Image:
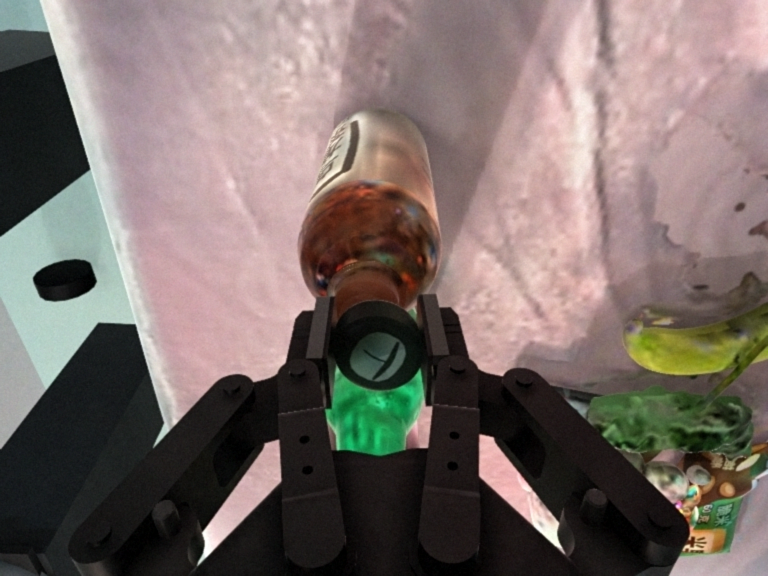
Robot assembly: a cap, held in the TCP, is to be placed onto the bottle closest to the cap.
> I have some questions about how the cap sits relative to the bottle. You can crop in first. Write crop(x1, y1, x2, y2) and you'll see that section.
crop(310, 250, 460, 400)
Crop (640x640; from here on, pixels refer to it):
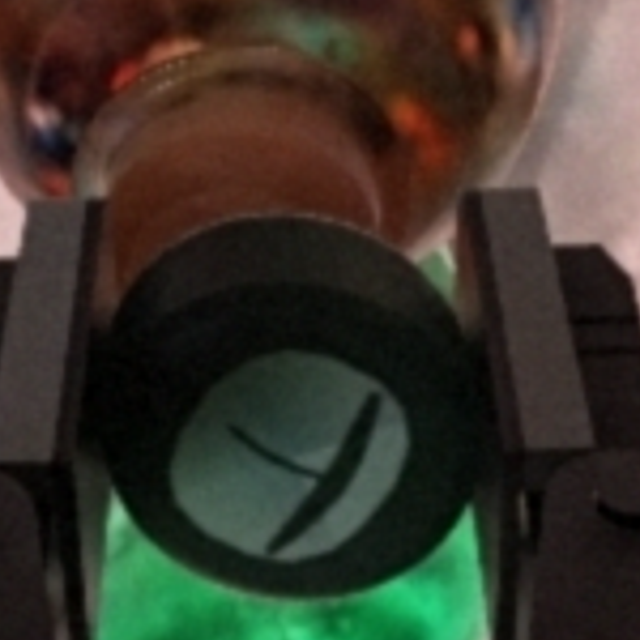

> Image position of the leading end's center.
(286, 359)

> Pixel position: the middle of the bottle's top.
(235, 285)

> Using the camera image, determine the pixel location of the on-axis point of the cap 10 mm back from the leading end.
(286, 420)

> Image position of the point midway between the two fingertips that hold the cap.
(285, 321)

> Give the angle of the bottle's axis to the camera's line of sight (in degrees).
36.3

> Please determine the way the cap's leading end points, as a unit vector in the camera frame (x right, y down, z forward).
[-0.01, -0.42, 0.91]

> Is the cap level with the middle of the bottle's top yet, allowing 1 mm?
no

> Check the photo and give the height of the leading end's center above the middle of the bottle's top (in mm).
11.4

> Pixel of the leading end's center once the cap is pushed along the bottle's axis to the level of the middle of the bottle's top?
(288, 281)

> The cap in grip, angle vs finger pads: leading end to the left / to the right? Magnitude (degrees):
0.5° right

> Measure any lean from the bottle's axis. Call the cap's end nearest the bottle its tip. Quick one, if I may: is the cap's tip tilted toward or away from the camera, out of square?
Away

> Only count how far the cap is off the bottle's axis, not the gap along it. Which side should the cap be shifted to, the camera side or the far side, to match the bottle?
The far side, 0.8 mm.

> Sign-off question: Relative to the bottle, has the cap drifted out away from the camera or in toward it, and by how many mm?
In toward the camera, 0.8 mm

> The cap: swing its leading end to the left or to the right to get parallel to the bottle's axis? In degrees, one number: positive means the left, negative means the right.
-0.8

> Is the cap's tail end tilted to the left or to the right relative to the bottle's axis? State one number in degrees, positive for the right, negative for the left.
0.8

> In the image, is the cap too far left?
No

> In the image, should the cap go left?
Yes

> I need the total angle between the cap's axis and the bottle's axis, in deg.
8.1
